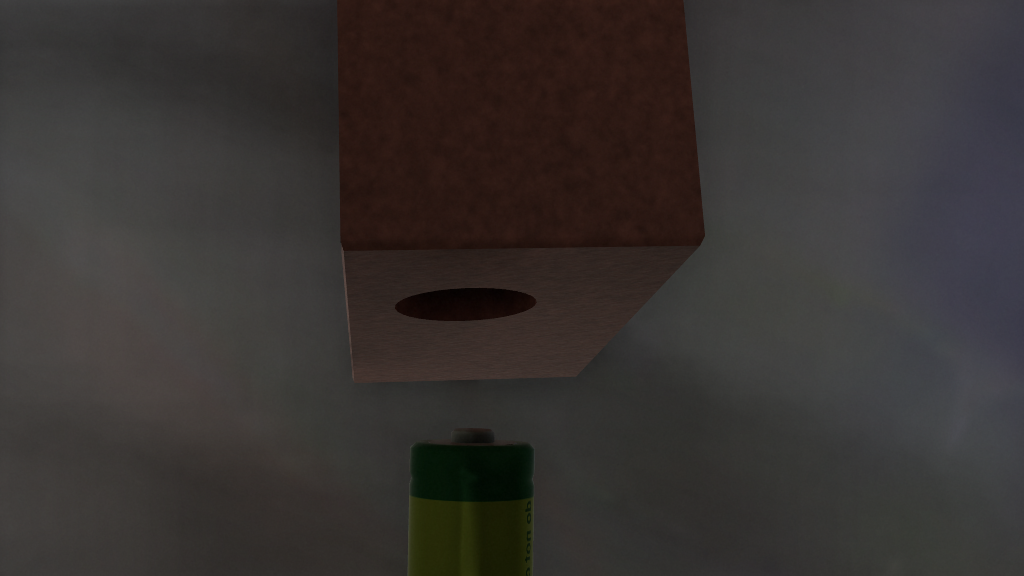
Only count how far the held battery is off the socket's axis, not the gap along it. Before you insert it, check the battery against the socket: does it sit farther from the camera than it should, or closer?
Farther
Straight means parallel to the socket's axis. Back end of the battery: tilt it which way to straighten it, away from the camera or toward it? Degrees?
Toward the camera, 11°
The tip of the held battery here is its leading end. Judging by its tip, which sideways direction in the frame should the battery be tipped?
Left
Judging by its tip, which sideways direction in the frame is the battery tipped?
Right
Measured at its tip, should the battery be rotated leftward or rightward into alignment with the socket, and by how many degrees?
Leftward, 3°
